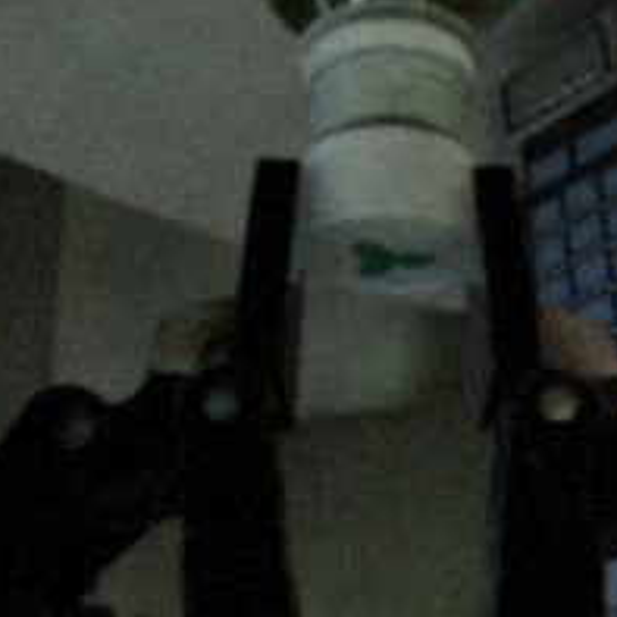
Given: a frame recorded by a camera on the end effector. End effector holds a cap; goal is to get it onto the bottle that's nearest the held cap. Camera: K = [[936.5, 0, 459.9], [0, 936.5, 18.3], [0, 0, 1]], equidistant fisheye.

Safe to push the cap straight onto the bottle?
Not yet. Swing the cap's tail end 2° farther from the camera, pivoting on its leading end. Move the cap 3.2 mm closer to the camera. Then push it straight on.

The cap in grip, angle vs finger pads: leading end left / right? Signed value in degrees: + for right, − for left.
0
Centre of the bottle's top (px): (389, 152)
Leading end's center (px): (388, 172)
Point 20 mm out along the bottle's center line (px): (391, 263)
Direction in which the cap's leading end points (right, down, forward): [-0.04, -0.77, 0.64]
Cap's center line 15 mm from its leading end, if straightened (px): (389, 254)
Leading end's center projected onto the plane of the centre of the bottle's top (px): (388, 162)
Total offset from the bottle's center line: 3.2 mm
